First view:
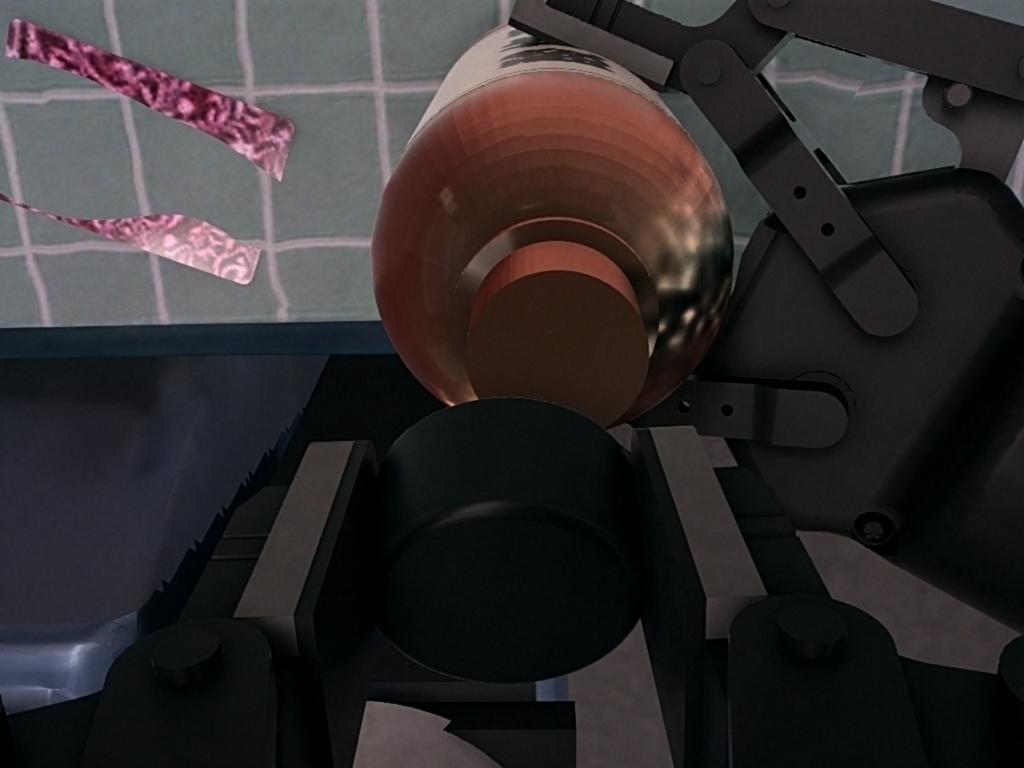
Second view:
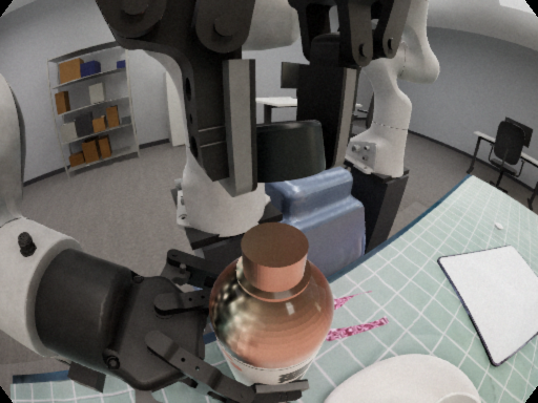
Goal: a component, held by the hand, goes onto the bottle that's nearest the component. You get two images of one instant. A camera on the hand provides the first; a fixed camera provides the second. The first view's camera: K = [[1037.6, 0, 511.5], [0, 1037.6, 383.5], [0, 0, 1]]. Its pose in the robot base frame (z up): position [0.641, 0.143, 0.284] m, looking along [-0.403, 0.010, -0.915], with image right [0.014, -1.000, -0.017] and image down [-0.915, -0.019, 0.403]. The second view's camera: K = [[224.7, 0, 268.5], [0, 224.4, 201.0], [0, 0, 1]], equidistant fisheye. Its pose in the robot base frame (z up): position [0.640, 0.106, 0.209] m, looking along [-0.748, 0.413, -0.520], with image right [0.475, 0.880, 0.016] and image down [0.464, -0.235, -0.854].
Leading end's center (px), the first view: (506, 495)
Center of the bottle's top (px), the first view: (557, 358)
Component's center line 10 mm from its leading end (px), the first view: (506, 559)
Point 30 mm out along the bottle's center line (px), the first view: (564, 462)
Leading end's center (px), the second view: (281, 171)
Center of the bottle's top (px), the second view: (274, 242)
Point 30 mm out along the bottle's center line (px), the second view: (277, 166)
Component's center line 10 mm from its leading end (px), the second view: (278, 142)
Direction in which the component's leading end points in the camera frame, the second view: [0.13, 0.94, 0.32]
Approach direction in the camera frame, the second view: [-0.02, 0.85, 0.52]
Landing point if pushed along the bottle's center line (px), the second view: (279, 226)
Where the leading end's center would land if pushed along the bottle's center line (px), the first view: (510, 409)
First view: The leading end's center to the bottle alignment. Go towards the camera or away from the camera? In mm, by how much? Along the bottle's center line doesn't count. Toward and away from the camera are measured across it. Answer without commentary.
7.6 mm towards
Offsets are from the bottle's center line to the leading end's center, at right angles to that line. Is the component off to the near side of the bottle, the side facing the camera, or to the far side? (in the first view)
far
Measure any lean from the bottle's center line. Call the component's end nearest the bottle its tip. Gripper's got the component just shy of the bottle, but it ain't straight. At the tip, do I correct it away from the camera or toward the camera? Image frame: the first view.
Away
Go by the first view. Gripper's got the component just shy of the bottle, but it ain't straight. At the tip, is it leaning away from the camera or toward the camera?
Toward
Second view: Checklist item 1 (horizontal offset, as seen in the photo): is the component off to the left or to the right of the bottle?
Right
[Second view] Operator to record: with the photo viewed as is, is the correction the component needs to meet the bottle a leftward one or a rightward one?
Leftward
